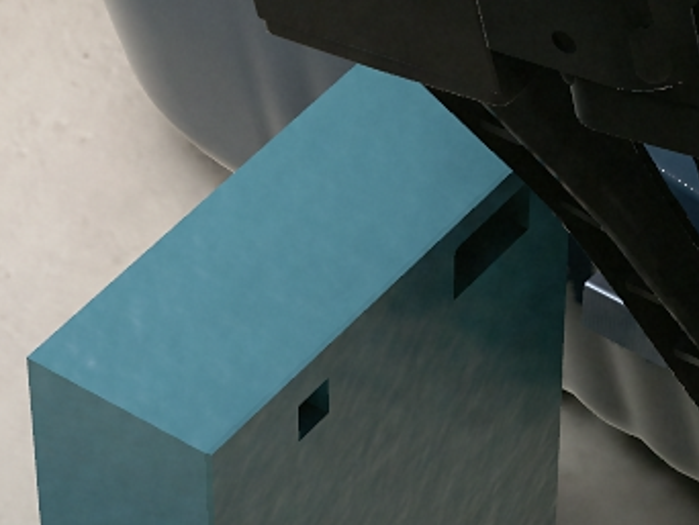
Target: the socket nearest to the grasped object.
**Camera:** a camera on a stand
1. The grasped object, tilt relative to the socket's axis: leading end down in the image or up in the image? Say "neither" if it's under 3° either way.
neither
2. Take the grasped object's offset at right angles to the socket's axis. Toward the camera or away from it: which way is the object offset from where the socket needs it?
Away
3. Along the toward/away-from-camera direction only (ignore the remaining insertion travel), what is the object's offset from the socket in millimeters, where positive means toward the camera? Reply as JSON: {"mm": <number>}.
{"mm": -9.2}
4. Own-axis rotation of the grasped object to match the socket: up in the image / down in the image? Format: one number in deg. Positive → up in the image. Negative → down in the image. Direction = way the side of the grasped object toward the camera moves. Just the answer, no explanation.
-1
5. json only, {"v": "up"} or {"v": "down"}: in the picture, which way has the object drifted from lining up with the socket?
{"v": "up"}
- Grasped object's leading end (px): (615, 273)
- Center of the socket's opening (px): (492, 239)
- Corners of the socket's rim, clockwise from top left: (454, 250), (530, 178), (528, 228), (453, 300)
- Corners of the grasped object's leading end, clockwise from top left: (583, 284), (650, 221), (647, 261), (580, 325)
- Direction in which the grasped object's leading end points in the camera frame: [-0.77, -0.43, 0.48]
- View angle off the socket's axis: 66°
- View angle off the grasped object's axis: 68°
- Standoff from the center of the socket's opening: 11.0 mm
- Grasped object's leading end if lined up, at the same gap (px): (575, 280)
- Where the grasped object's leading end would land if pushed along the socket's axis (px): (533, 233)
